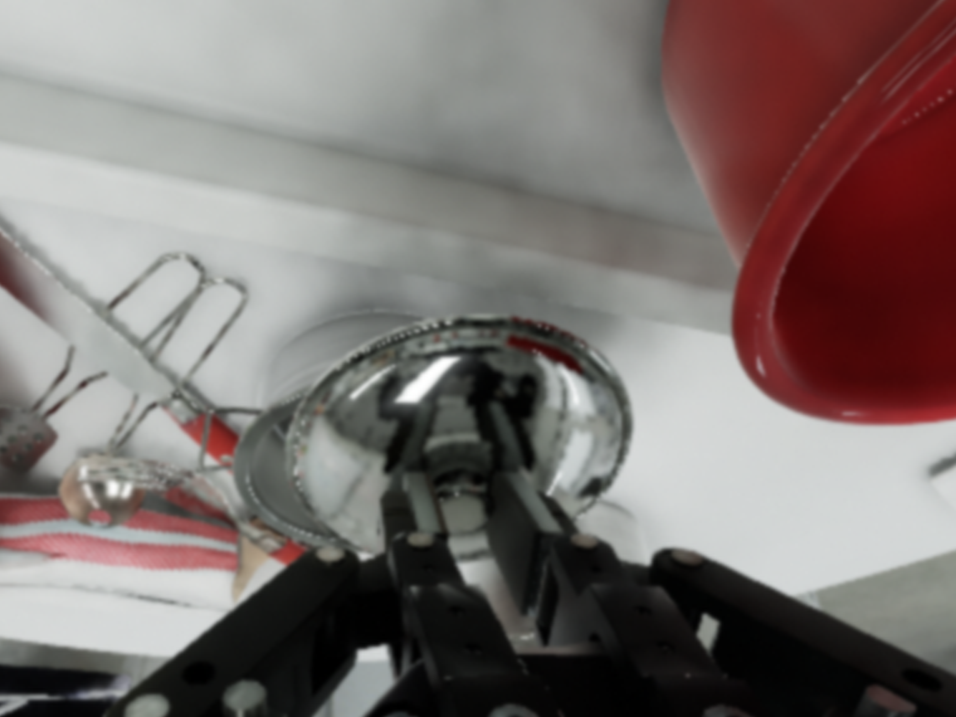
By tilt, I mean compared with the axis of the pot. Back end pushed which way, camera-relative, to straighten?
Away from the camera.
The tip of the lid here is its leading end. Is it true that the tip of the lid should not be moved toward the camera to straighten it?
No
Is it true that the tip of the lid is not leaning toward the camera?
Yes
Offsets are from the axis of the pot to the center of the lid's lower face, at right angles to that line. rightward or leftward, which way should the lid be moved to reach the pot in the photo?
leftward
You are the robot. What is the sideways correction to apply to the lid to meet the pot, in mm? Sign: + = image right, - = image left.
-24 mm
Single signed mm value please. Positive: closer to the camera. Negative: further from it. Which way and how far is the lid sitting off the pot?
33
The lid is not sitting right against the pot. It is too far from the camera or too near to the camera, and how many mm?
Too near to the camera, by 33 mm.
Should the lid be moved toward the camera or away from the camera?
away from the camera
